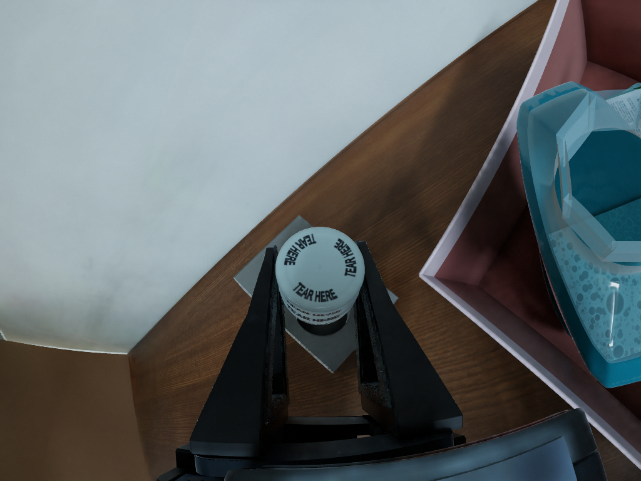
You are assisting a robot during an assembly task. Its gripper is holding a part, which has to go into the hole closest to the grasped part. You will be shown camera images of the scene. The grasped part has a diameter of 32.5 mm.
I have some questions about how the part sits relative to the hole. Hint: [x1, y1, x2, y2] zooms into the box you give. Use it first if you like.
[260, 220, 400, 360]
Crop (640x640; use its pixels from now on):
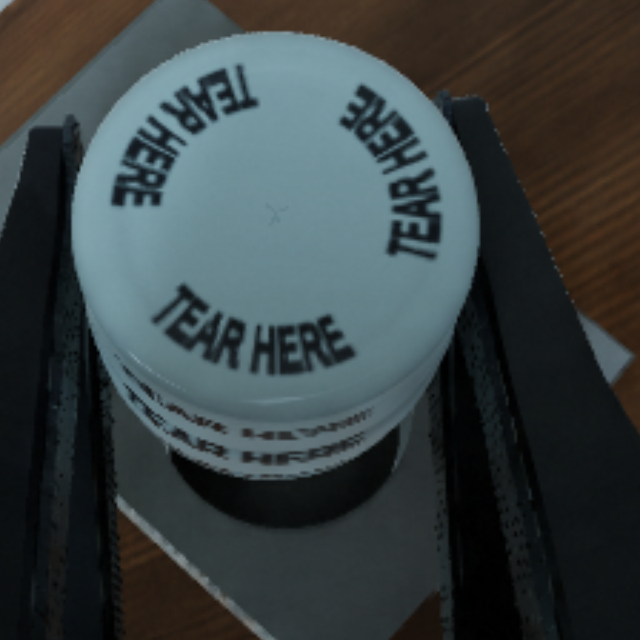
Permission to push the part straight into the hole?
Not yet. Move the part 2.3 mm right and 2.7 mm toward the top of the picture. Then slide it straight in.
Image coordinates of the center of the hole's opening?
(285, 402)
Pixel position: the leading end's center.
(270, 318)
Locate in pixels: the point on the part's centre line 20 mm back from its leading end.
(273, 259)
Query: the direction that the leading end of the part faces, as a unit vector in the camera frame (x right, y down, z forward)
[-0.02, 0.39, 0.92]
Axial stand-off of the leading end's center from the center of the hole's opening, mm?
Unclear when looking along the axis: about 43 to 63 mm. A side view would help.
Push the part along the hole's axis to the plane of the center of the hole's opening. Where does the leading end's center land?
(268, 421)
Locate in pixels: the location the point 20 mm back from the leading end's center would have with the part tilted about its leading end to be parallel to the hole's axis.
(271, 255)
